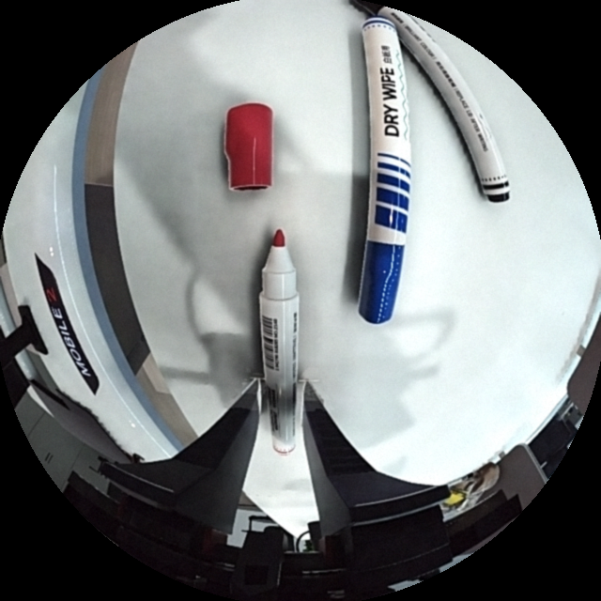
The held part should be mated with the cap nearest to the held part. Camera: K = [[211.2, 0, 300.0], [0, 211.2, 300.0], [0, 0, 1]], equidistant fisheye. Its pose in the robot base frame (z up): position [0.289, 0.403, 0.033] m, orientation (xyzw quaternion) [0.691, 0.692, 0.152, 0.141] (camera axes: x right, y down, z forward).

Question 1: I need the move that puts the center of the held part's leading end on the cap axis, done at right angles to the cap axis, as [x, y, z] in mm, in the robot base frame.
[0.0, -9.9, -1.2]
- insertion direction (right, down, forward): [0.00, -0.91, -0.41]
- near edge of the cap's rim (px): [249, 185]
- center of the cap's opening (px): [250, 188]
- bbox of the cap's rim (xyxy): [233, 185, 268, 190]
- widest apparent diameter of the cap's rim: 35 px
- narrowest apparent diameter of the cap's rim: 4 px

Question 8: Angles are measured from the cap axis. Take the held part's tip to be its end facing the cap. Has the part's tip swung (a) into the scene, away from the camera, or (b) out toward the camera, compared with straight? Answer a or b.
a

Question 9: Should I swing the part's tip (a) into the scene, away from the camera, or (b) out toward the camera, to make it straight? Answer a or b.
b
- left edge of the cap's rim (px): [233, 189]

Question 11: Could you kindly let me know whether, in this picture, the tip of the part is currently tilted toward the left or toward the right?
The tip is tilted toward the right.

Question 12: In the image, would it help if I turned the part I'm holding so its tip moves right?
No
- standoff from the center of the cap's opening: 15 mm

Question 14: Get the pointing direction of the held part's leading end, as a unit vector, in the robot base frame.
[-1.00, 0.03, -0.04]
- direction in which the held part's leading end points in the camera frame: [0.03, -0.93, -0.37]

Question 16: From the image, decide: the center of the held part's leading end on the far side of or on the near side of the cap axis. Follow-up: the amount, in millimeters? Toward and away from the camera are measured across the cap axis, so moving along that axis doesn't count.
Can't tell exactly from this view: somewhere between 6 mm to the near side and 6 mm to the far side. A closer look or another angle would help.

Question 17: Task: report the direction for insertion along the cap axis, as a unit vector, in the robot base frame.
[-1.00, 0.00, 0.00]
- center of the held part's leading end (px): [279, 229]
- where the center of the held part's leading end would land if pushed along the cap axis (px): [279, 186]
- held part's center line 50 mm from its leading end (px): [280, 351]
